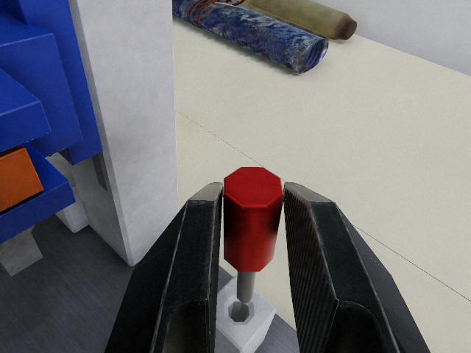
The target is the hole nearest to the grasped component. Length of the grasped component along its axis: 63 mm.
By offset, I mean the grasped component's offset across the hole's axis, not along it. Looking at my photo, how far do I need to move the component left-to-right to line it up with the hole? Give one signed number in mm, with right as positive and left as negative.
-1.1 mm
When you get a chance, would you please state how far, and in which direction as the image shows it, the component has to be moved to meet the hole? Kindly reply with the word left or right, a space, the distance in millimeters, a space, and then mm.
left 1.1 mm
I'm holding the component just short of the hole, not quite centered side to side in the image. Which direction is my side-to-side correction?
Leftward.
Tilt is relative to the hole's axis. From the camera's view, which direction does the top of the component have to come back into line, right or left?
Right
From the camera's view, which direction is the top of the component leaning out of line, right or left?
Left
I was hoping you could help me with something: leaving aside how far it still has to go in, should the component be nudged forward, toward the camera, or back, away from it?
back
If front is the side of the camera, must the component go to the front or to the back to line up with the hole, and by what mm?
To the back, 4.3 mm.
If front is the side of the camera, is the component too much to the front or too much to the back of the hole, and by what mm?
Too much to the front, 4.3 mm.
